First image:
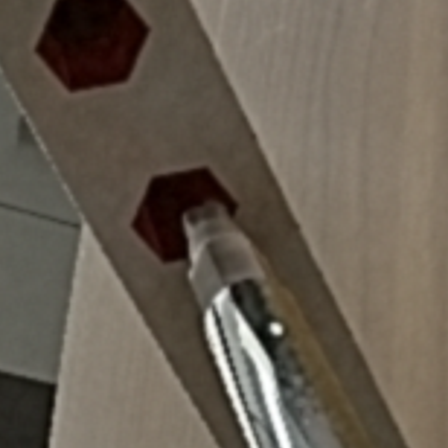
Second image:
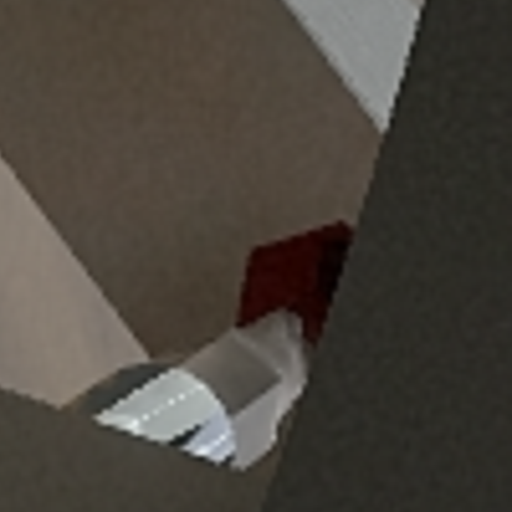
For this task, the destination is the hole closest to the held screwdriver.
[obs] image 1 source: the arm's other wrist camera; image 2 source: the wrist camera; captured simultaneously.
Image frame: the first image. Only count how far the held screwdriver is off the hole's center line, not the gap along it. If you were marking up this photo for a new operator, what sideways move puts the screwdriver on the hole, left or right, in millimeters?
Left, 1.7 mm

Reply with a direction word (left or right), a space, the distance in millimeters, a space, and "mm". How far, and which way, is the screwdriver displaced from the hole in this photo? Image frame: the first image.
right 1.7 mm

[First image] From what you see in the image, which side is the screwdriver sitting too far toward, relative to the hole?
The right
